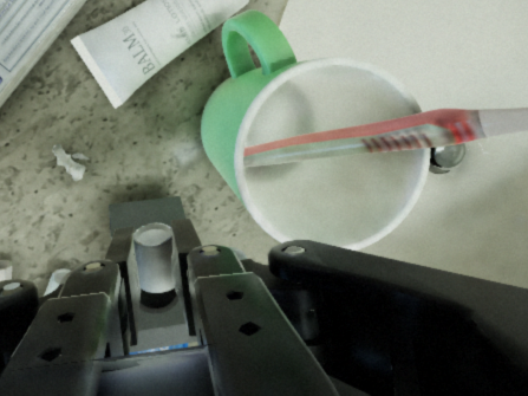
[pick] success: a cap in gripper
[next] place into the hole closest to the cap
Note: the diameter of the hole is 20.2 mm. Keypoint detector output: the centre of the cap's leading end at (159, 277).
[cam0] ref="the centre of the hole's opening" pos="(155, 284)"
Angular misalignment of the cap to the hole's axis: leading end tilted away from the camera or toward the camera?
toward

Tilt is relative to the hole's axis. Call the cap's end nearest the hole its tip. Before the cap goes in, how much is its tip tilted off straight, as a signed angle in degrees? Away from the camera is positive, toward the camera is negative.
-25°

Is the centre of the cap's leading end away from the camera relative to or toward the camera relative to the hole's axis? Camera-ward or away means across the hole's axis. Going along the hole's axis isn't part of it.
toward

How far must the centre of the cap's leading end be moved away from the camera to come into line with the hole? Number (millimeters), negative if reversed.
12.8

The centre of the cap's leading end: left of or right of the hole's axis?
right

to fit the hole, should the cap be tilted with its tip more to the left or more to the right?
left
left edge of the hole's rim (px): (132, 283)
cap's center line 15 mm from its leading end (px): (154, 240)
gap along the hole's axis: 33.2 mm
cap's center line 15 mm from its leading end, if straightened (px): (160, 255)
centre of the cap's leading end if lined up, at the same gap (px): (156, 244)
